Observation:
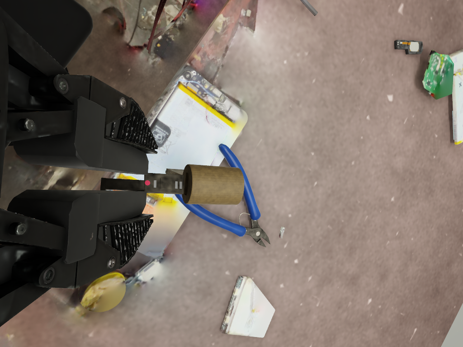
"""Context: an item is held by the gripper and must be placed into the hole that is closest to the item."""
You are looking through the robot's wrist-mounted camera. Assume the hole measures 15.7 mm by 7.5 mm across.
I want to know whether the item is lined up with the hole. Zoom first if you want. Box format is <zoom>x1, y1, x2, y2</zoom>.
<zoom>120, 130, 220, 230</zoom>
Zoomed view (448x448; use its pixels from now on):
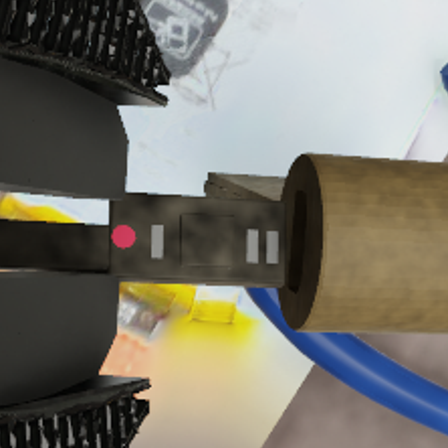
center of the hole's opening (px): (297, 241)
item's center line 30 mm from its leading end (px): (79, 234)
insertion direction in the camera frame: [0.91, 0.06, 0.40]
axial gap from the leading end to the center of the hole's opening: 2.1 mm
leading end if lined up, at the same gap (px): (284, 241)
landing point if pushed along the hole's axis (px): (297, 245)

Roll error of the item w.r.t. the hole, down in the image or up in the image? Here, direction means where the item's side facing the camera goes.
up

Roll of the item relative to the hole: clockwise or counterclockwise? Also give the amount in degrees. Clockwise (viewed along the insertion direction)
counterclockwise, 23 degrees

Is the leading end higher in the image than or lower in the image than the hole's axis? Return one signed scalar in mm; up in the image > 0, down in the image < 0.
-0.5

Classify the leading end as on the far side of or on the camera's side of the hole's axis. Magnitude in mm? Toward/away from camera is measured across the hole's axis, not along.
0.0 mm

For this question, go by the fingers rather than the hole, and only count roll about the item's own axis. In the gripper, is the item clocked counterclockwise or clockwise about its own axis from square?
counterclockwise

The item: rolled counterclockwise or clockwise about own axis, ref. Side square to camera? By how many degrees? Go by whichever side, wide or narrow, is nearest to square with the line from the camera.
counterclockwise, 14 degrees

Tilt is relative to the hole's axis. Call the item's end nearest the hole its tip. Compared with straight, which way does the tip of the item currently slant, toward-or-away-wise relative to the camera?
Toward the camera
